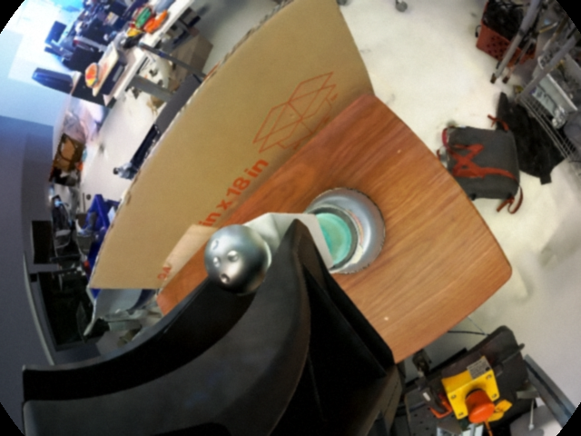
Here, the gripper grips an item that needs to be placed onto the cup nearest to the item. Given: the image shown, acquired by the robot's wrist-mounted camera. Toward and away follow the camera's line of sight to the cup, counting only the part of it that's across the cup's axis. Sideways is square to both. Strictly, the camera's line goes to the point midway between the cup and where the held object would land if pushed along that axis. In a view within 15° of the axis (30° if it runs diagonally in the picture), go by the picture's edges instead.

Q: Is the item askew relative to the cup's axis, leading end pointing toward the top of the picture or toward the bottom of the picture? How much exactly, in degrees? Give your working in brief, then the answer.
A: Leading end at (300, 249)
50 mm back along its center line: (261, 255)
If it were straight, that would be at (264, 261)
The difference has a component of 6.8 px toward the top of the picture
At about 2.22 px/mm, that's 6.8 / 2.22 = 3.1 mm
Its rear end leans asin(3.1 / 50) = 4° that way, so its leading end points toward the bottom of the picture
Answer: 4° down

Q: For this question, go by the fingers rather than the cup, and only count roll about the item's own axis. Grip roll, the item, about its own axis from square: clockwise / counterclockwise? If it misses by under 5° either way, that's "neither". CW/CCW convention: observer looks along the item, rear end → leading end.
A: neither
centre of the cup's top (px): (302, 248)
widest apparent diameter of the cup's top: 58 px
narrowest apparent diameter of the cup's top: 54 px
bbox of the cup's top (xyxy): [275, 219, 330, 276]
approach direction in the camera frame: [0.37, 0.01, 0.93]
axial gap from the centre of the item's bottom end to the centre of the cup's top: 3.0 mm
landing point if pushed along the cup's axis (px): (302, 248)
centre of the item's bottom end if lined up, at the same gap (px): (300, 248)
